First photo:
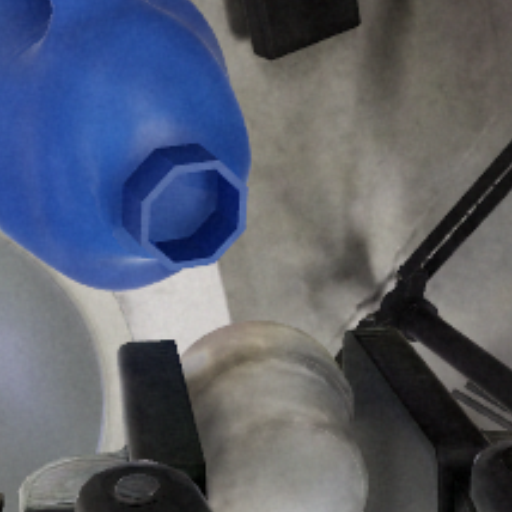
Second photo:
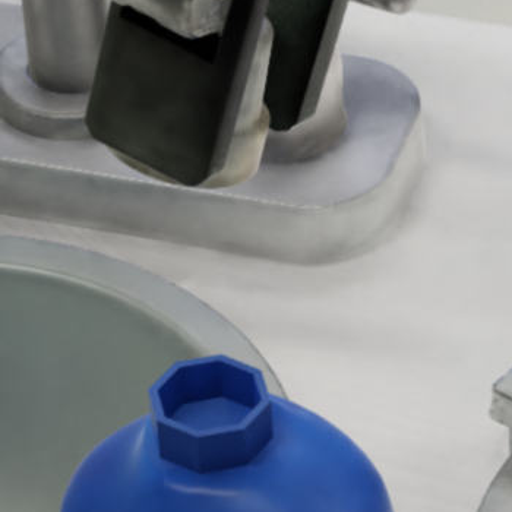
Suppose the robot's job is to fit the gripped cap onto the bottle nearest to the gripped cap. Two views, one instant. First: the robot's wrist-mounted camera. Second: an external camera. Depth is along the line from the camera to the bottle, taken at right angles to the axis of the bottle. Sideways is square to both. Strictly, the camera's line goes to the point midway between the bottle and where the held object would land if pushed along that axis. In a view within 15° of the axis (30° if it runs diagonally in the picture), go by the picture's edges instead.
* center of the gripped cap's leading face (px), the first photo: (252, 404)
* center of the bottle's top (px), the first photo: (195, 216)
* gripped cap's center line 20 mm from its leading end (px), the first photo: (280, 477)
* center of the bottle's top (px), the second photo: (209, 394)
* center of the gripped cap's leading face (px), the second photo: (179, 149)
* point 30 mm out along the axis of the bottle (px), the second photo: (196, 250)
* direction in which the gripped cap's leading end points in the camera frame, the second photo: [-0.28, 0.82, 0.50]
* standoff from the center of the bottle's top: 39.6 mm
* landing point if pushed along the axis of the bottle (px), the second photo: (196, 342)
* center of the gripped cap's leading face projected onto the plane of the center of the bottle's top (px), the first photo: (137, 274)
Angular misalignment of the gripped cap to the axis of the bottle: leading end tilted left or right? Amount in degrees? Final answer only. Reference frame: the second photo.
left, 17 deg
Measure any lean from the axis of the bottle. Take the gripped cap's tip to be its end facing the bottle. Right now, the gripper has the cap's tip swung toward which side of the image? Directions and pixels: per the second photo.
Left
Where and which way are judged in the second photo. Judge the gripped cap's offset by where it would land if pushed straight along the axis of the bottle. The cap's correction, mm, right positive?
1.2 mm
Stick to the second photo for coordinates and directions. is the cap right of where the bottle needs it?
no
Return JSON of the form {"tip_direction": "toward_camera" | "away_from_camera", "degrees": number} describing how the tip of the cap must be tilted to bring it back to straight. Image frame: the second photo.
{"tip_direction": "away_from_camera", "degrees": 10}
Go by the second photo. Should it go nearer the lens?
Yes
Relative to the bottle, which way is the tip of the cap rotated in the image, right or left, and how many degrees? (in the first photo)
Right, 8 degrees
